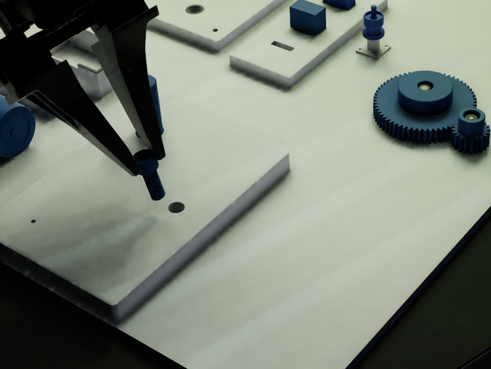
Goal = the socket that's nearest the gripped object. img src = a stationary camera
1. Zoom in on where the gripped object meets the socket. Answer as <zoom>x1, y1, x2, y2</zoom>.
<zoom>110, 130, 210, 230</zoom>
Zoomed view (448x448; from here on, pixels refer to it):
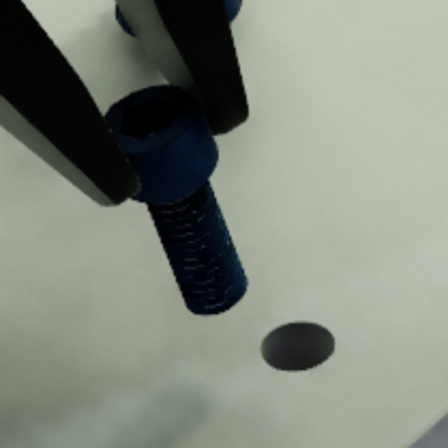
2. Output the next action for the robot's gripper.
Swing the gripped object's rear end 10° to the right, pivoting on its lower end. Move the gripped object 8.7 mm to the right. Then push it straight in.
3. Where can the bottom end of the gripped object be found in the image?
(217, 294)
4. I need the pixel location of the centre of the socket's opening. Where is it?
(297, 346)
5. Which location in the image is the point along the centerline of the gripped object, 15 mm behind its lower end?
(181, 202)
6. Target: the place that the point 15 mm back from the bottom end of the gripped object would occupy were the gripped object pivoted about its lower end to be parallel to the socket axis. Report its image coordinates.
(203, 198)
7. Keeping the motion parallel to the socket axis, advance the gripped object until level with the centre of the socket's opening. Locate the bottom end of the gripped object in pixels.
(226, 354)
